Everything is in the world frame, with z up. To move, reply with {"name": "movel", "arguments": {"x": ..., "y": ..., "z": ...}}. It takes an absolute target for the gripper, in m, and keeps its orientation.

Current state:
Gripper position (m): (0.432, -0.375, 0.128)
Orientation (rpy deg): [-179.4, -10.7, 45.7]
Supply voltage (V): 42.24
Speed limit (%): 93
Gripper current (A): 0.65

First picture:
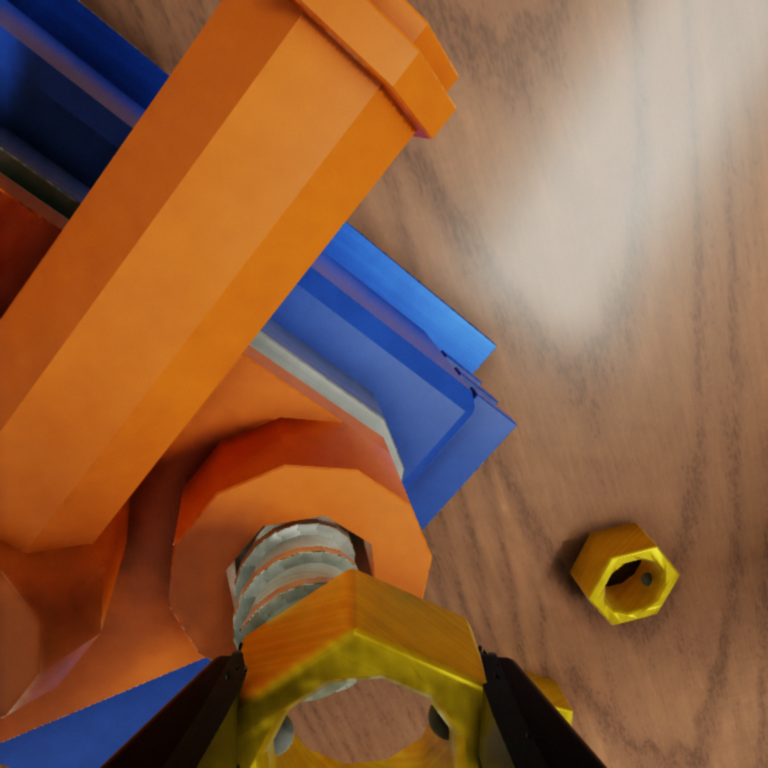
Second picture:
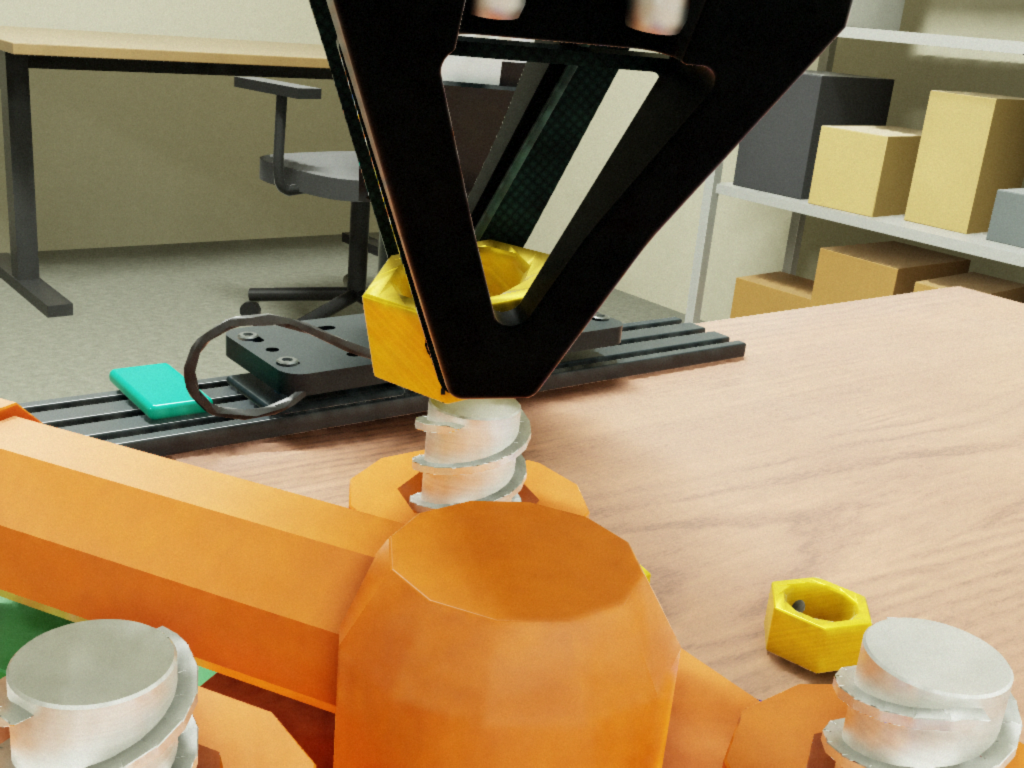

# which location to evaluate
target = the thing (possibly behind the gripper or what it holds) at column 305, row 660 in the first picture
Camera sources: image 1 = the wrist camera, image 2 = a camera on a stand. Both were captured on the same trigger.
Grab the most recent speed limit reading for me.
93%

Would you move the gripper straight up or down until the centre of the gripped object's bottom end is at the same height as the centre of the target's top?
{"name": "movel", "arguments": {"x": 0.432, "y": -0.375, "z": 0.122}}
